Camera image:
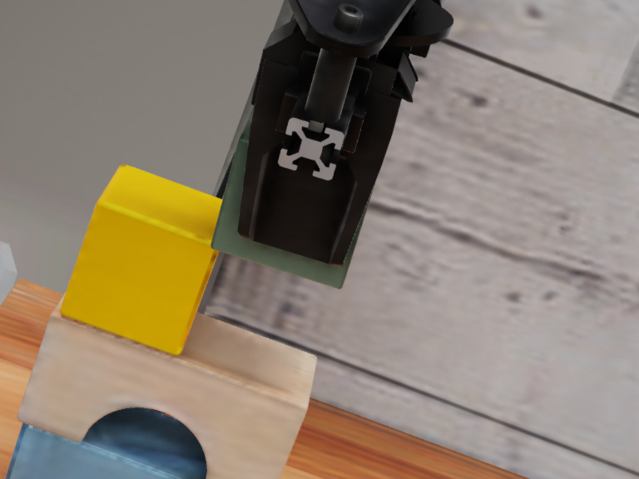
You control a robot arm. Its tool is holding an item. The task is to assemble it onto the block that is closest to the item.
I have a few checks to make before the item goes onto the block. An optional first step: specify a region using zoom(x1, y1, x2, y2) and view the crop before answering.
zoom(60, 89, 450, 479)
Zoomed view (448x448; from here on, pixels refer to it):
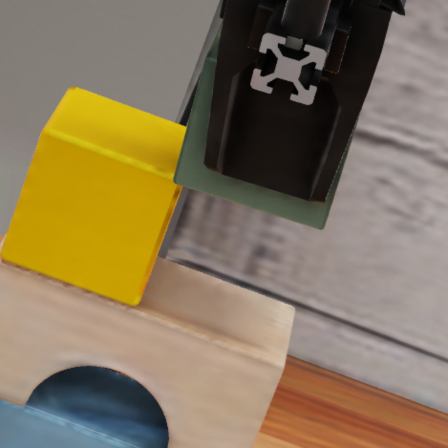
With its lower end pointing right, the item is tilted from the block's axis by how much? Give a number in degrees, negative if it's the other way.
4
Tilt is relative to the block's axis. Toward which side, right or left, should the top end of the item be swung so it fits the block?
right
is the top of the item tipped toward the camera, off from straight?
yes
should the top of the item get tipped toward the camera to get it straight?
no
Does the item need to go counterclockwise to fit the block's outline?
Yes
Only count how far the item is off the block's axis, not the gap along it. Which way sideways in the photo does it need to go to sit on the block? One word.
right
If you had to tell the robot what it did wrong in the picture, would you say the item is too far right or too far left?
I'd say it's too far left.
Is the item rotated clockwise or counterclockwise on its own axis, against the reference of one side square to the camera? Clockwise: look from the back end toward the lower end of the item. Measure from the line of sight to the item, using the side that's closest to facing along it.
clockwise
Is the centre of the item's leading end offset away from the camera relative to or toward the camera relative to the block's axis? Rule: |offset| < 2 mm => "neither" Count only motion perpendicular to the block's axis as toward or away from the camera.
toward
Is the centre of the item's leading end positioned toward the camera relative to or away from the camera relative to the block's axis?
toward
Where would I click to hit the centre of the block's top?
[219, 307]
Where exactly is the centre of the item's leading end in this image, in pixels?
[261, 170]
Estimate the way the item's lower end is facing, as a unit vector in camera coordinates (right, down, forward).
[-0.25, 0.81, 0.53]
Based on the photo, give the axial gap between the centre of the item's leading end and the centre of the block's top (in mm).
31.4 mm
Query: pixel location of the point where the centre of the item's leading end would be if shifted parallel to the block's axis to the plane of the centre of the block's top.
[208, 308]
